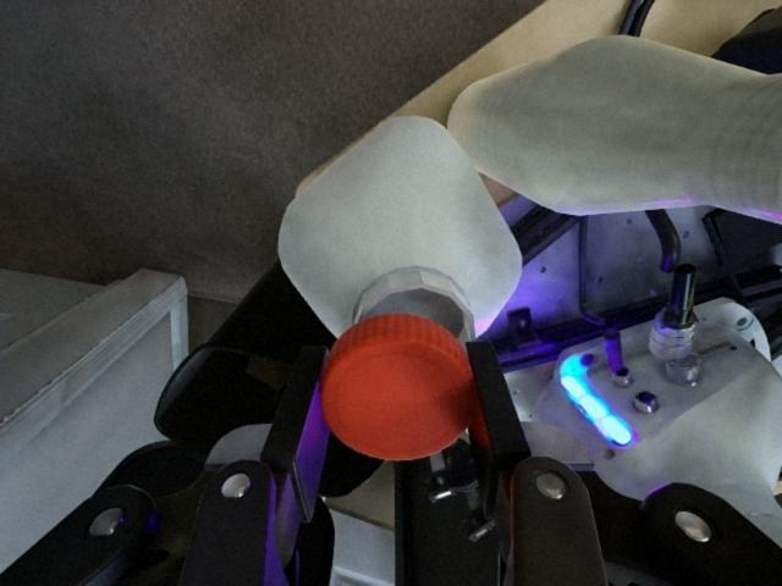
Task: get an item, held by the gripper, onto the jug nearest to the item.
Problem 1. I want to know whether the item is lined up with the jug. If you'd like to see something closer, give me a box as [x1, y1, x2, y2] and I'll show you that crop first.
[240, 270, 490, 520]
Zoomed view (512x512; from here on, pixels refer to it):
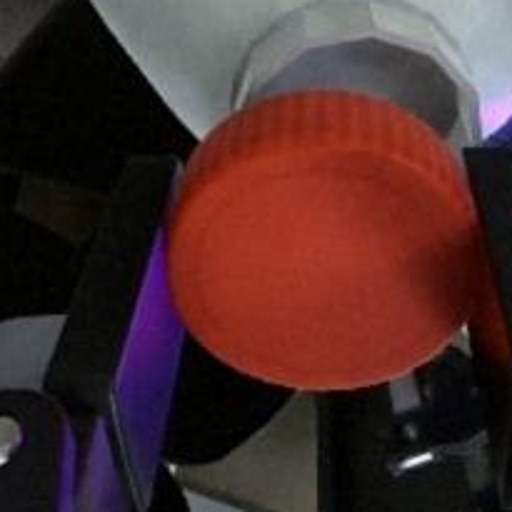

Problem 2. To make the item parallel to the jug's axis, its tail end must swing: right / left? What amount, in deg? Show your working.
Leading end at [323, 212]
10 mm back along its center line: [321, 262]
If it were straight, that would be at [326, 263]
The difference has a component of 4.0 px left
At about 8.01 px/mm, that's 4.0 / 8.01 = 0.5 mm
Its tail end leans asin(0.5 / 10) = 3° that way, so its leading end points right
So: Right, 3 deg

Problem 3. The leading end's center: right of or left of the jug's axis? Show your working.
Leading end at [323, 212], jug at [359, 143]
Gap along the axis ≈ 3.3 mm
Pushed straight on, it lands at [322, 198]
Its miss has a component of 42.9 px left
Scale that way ≈ 7.23 px/mm
Offset = 42.9 / 7.23 = 5.9 mm
So: Left

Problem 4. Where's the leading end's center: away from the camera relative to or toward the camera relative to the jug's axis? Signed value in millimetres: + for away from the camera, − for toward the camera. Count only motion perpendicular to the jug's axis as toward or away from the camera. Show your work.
Leading end at [323, 212], jug at [359, 143]
Gap along the axis ≈ 3.3 mm
Pushed straight on, it lands at [322, 198]
Its miss has a component of 50.6 px away from the camera
Scale that way ≈ 6.0 px/mm
Offset = 50.6 / 6.0 = 8.4 mm
So: +8.4
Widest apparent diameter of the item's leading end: 290 px
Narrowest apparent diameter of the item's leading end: 237 px
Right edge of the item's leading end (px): [469, 202]
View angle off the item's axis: 37 deg
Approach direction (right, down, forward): [-0.02, -0.43, 0.90]
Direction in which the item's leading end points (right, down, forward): [0.03, -0.41, 0.91]
